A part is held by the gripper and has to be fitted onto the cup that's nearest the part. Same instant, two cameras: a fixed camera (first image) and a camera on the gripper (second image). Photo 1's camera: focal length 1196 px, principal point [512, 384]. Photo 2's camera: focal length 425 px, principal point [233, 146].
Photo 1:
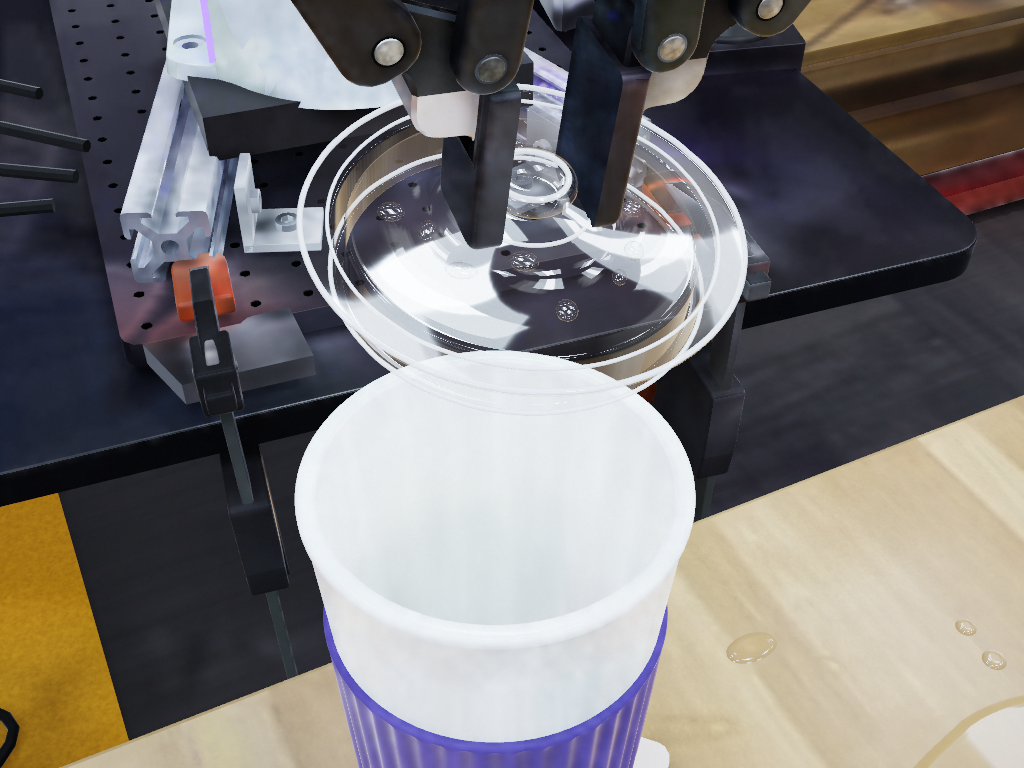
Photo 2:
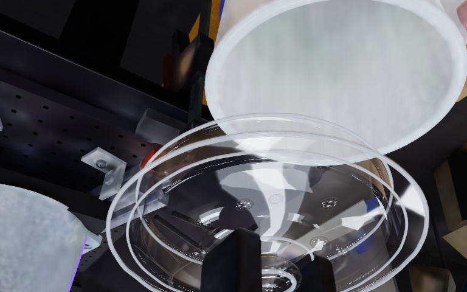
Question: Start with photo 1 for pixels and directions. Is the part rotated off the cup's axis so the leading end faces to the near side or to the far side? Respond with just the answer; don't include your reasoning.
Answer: Far side
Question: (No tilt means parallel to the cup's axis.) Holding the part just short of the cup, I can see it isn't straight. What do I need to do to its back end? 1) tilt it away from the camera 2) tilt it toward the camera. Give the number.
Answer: 1
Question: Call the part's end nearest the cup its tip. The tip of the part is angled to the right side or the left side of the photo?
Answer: It is angled to the left side.
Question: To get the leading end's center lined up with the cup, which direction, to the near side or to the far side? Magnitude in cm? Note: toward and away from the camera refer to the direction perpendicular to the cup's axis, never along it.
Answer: 2.49 cm to the near side
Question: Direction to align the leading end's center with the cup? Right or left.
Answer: Left
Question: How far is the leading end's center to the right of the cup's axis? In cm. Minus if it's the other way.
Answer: +0.47
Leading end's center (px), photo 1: [517, 270]
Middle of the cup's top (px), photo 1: [495, 476]
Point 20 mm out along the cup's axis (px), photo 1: [495, 411]
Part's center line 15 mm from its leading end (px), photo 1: [525, 219]
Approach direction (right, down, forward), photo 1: [-0.01, 0.75, 0.67]
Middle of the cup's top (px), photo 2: [329, 98]
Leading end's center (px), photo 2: [262, 207]
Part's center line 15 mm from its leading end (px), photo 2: [265, 247]
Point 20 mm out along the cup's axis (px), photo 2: [334, 143]
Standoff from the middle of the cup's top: 3.88 cm
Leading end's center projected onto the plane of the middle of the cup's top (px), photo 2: [264, 116]
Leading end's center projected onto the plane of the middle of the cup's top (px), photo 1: [516, 401]
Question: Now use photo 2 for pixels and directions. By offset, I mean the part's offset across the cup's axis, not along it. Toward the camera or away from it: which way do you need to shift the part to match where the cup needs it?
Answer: Toward
